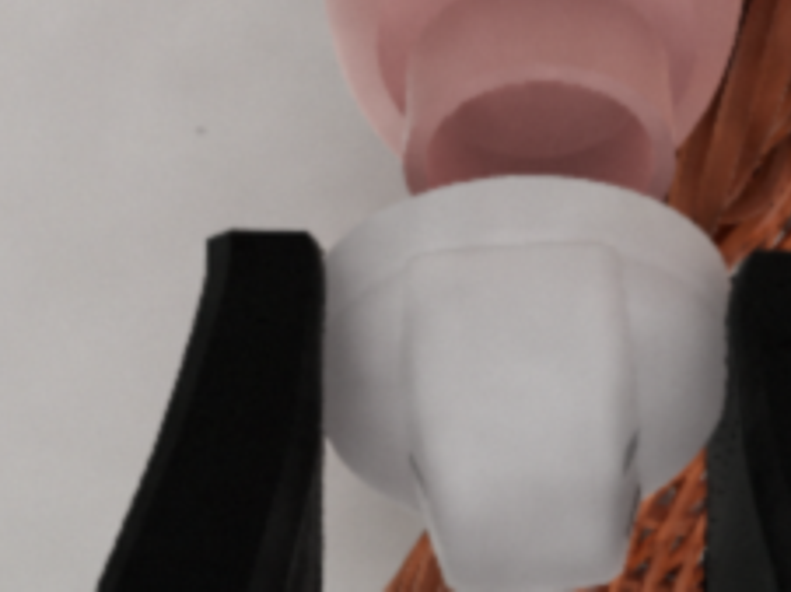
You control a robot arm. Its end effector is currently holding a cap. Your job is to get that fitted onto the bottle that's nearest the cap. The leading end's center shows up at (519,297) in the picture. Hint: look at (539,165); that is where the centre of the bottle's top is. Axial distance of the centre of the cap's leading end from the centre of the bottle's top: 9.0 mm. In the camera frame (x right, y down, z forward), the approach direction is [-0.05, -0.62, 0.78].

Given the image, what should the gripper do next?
Tilt the cap's tail end 6.2 degrees towards the camera, pivoting on its leading end. Move the cap 0.15 cm right and 0.34 cm towards the camera. Then slide it straight on.
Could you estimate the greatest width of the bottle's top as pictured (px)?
274 px
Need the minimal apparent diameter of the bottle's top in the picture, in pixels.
193 px
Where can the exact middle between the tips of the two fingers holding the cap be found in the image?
(525,312)
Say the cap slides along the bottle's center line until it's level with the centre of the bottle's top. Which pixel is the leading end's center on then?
(519,200)
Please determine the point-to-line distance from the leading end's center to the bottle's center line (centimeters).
0.37 cm
